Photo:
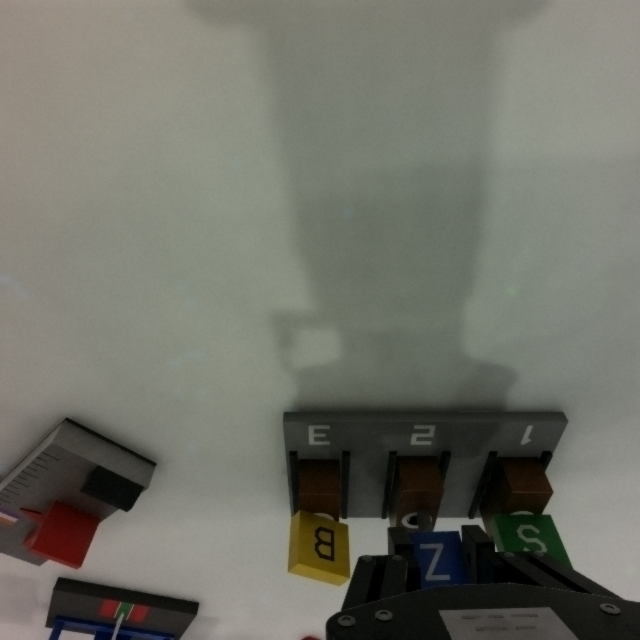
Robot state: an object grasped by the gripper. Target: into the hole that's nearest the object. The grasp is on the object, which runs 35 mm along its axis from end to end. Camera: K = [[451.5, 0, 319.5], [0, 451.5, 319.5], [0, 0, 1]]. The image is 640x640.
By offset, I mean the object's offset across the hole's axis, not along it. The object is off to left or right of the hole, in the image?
Right

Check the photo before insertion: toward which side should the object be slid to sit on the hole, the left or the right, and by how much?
The left, 3 mm

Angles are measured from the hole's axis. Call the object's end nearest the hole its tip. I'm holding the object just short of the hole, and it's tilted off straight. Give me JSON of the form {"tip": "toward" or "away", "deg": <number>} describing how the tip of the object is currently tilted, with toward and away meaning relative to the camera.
{"tip": "toward", "deg": 5}

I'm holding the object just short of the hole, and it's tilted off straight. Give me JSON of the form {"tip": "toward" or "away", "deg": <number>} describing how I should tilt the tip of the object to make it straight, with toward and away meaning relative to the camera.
{"tip": "away", "deg": 5}

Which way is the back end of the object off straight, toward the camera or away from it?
Away from the camera, by 5°.

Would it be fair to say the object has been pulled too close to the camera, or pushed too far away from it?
pulled
